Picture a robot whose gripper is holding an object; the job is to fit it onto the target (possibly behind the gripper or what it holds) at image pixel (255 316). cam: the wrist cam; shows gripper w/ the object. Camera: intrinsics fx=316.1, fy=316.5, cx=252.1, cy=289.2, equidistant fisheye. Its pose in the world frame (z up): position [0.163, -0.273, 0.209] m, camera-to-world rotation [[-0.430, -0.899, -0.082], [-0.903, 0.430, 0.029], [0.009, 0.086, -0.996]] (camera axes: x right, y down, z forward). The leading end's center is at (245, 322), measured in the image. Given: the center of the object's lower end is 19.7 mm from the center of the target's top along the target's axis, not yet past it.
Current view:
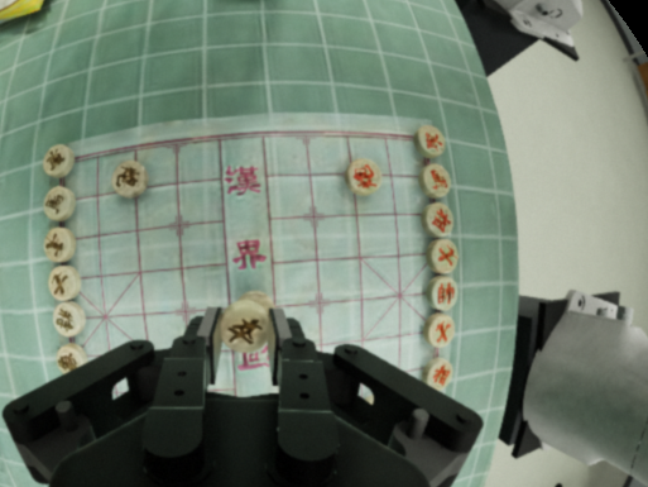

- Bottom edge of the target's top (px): (255, 338)
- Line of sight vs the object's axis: 23°
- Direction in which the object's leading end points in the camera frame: [-0.01, -0.28, 0.96]
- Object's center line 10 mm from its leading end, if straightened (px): (244, 326)
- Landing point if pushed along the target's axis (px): (245, 316)
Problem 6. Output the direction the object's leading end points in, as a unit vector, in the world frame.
[0.18, -0.09, -0.98]
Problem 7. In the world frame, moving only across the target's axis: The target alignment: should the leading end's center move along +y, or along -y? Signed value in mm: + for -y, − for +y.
5.0
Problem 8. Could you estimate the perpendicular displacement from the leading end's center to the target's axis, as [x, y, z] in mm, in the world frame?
[-2.9, -5.0, 0.0]
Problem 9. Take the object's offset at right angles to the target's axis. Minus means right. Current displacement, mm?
5.8 mm
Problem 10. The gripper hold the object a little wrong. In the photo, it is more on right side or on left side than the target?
Left side
